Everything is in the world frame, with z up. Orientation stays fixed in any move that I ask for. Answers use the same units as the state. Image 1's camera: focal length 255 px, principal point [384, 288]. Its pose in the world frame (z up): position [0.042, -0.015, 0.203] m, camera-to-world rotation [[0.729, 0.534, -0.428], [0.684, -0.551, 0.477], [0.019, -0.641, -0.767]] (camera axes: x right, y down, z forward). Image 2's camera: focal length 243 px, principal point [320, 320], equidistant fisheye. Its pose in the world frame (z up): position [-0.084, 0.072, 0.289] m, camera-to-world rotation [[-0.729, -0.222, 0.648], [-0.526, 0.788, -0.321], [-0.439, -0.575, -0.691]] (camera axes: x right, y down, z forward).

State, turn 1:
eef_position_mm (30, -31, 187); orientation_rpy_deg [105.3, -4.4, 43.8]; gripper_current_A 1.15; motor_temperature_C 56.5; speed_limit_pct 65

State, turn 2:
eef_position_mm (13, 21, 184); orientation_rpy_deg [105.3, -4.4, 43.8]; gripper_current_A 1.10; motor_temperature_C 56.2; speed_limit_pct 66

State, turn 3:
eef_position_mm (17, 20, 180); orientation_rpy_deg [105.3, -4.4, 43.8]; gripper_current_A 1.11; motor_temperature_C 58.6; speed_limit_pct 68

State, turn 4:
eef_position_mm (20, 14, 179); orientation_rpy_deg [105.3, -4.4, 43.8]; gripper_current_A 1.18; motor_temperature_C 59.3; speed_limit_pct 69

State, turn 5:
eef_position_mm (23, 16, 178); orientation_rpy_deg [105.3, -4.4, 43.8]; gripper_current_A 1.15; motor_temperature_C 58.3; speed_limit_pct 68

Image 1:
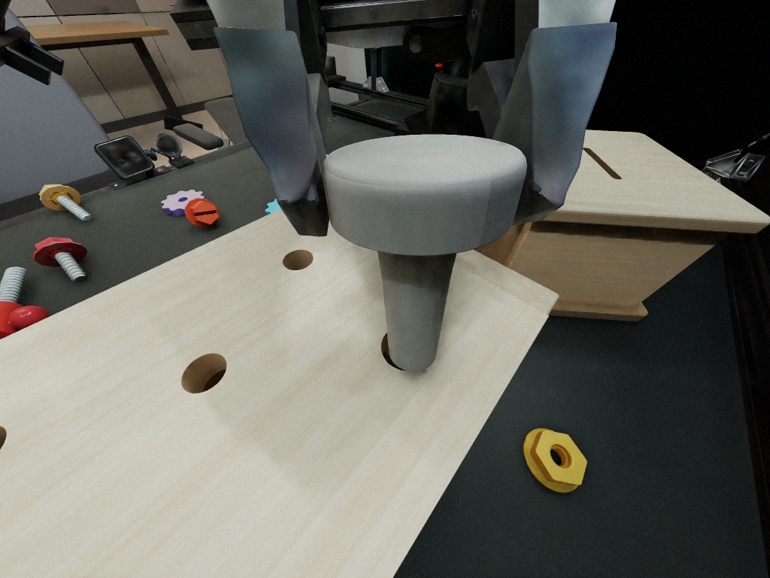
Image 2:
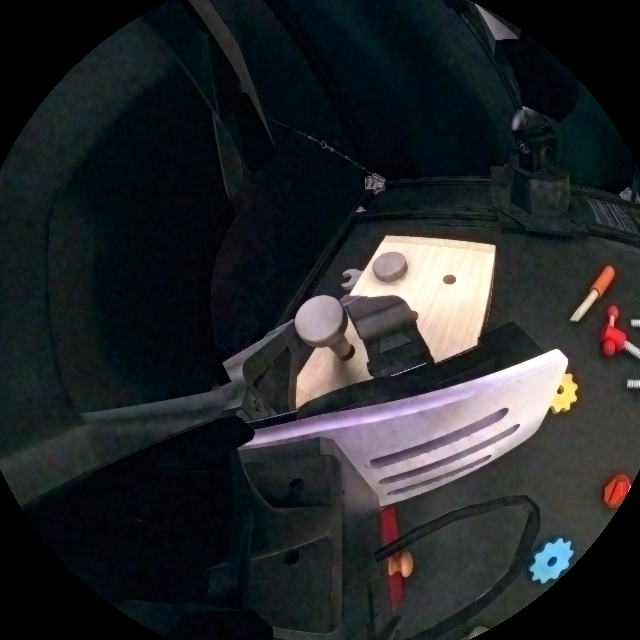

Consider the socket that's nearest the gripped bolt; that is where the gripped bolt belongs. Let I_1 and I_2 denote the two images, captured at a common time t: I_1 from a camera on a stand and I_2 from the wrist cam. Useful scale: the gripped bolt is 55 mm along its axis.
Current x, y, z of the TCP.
(23, 16, 178)
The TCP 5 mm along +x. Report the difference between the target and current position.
(5, 0, 0)
